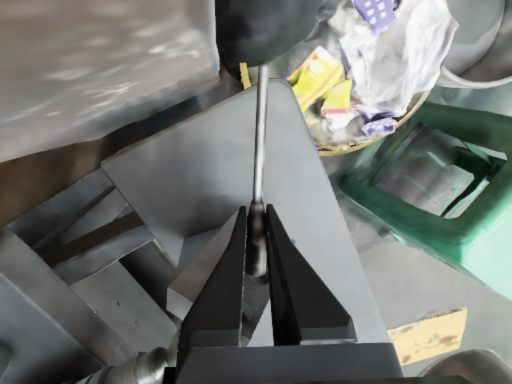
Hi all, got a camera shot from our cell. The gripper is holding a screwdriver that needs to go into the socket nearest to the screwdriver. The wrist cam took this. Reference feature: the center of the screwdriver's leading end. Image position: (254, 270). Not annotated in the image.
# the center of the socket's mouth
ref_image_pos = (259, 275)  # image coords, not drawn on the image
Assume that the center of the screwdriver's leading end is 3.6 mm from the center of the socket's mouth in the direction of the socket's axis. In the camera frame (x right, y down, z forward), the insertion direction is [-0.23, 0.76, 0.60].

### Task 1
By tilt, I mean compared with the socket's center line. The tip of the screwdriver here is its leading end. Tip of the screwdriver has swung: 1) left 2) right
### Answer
2
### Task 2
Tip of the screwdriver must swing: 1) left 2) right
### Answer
1
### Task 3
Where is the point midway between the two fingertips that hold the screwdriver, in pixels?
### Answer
(255, 210)
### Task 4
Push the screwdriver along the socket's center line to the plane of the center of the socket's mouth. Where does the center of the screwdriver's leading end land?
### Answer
(253, 274)
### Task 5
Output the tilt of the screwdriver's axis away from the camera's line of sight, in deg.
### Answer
55°
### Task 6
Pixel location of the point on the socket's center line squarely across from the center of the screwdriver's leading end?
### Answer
(260, 272)
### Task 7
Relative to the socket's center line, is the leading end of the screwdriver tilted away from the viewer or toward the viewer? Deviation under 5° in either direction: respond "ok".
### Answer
Toward
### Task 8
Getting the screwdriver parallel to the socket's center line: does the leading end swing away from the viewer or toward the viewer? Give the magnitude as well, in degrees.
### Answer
Away, 17°
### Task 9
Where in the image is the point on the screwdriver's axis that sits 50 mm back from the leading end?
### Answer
(257, 198)
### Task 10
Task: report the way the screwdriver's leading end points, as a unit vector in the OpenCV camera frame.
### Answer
[-0.05, 0.96, 0.29]
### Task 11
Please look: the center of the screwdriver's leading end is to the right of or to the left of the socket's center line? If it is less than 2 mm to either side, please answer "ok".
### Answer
Left
